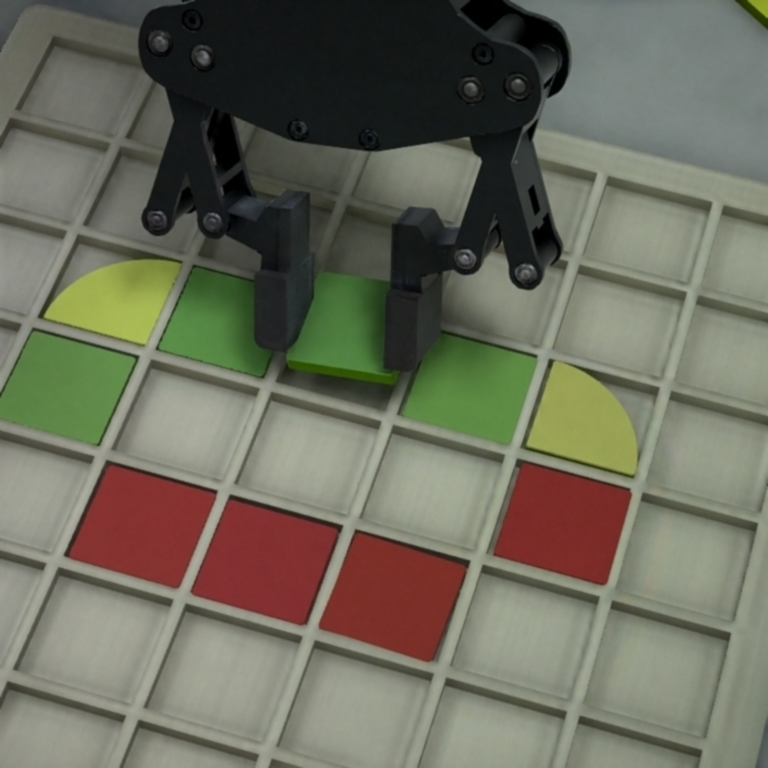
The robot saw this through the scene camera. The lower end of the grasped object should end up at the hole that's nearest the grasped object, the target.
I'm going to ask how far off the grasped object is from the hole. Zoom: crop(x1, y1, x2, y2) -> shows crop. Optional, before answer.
crop(220, 240, 490, 510)
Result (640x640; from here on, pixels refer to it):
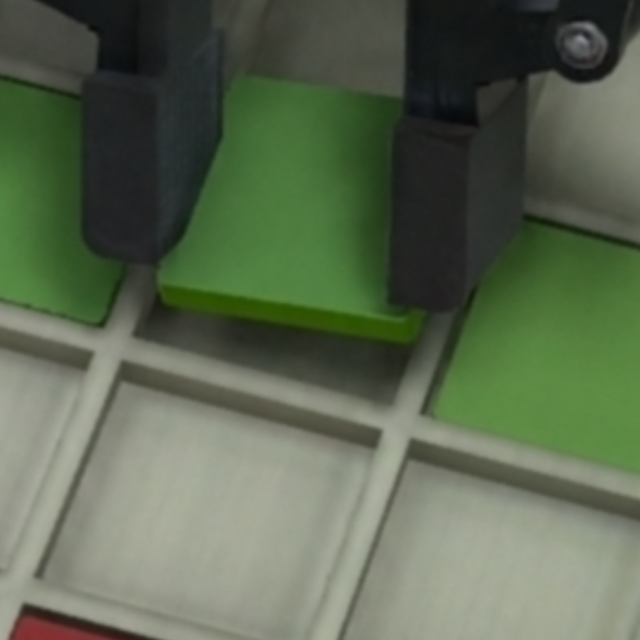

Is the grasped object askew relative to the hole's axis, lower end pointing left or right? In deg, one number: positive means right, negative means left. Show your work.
Lower end at [325, 217]
10 mm back along its center line: [308, 154]
If it were straight, that would be at [328, 154]
The difference has a component of 19.5 px left
At about 10.5 px/mm, that's 19.5 / 10.5 = 1.9 mm
Its tail end leans asin(1.9 / 10) = 11° that way, so its lower end points right
Answer: 11

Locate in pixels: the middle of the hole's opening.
[301, 266]

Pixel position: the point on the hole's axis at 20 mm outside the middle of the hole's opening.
[306, 142]

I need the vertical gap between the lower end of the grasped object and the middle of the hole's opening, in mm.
9.1 mm

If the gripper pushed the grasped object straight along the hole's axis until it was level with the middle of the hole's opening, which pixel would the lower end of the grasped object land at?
[322, 273]
